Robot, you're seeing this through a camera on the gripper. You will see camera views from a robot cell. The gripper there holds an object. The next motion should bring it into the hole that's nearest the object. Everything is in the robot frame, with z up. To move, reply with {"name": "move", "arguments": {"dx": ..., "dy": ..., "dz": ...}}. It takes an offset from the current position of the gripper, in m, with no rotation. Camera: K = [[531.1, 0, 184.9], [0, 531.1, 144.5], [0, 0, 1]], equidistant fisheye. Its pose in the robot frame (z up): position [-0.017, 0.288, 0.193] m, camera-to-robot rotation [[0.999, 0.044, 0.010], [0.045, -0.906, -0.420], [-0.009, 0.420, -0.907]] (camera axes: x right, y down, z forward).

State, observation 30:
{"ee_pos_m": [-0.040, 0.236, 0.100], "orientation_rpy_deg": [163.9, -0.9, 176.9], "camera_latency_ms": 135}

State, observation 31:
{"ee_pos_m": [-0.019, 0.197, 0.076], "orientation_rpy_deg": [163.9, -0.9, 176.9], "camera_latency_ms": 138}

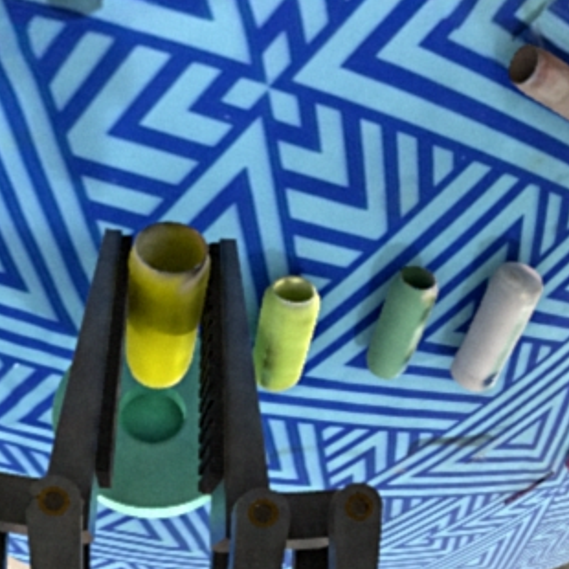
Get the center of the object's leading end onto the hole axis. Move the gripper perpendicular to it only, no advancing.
{"name": "move", "arguments": {"dx": -0.002, "dy": -0.002, "dz": 0.005}}
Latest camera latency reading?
138 ms
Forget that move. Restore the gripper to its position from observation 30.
{"name": "move", "arguments": {"dx": -0.021, "dy": 0.039, "dz": 0.024}}
